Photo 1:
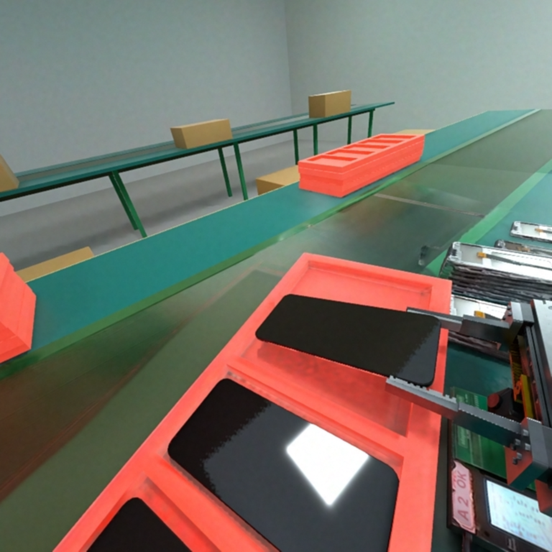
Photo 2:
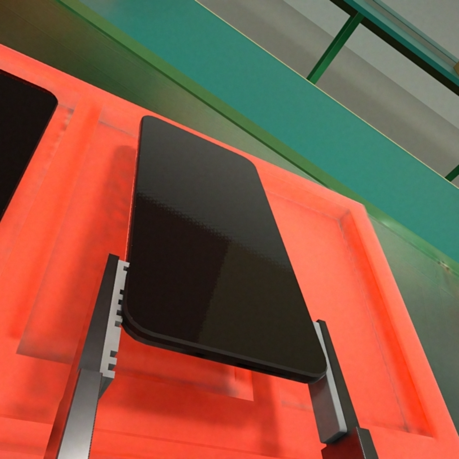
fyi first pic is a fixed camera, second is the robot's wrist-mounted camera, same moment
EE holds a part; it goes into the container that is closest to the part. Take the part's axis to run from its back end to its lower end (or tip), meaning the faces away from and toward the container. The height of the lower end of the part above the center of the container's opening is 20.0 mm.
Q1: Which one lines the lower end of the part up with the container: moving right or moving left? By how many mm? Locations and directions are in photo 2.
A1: left, 17.9 mm

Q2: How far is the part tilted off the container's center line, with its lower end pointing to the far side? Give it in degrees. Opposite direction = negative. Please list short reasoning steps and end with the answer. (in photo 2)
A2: If it were straight, the part would be seen about 54° from end-on
It's seen about 62° from end-on
Its back end leans 62 - 54 = 8° to the far side, so its lower end points to the near side
So: -8

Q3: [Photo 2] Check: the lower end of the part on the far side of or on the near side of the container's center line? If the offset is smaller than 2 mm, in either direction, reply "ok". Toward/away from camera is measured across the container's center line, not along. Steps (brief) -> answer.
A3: Photo 2: lower end at (207, 221), container at (162, 223)
Photo 1: lower end at (339, 331), container at (323, 351)
Let g be the gap along the axis, d the offset away from photo 2's camera, and s the offset to the right in photo 2
s ≈ 17.9 mm
In photo 2 it looks 11.8 mm out along the axis: 0.77 g + 0.64 d - 0.03 s = 11.8
In photo 1 it looks 15.7 mm across the axis (right is positive): -0.72 d + 0.69 s = 15.7
Solving: g = 19.9 mm, d = -4.7 mm
So: near side

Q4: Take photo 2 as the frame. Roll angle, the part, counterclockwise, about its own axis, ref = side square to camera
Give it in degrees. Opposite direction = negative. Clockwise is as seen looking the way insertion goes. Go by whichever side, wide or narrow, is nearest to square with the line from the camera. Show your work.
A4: Across its lower end, its midline runs from (130, 192) to (275, 246)
Square to the camera, that would run from (137, 179) to (276, 262)
So it's rolled about 21° counterclockwise
So: +21
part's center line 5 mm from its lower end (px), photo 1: (338, 327)
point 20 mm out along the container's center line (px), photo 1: (323, 338)
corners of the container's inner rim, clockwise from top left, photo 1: (276, 301), (423, 349), (406, 438), (231, 353)
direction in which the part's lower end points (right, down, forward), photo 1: [0.25, 0.83, 0.50]
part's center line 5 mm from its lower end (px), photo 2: (212, 213)
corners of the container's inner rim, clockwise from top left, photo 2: (103, 101), (232, 160), (252, 407), (14, 353)
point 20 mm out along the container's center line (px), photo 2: (179, 195)
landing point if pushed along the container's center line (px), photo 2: (189, 247)
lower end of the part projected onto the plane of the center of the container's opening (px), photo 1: (338, 344)
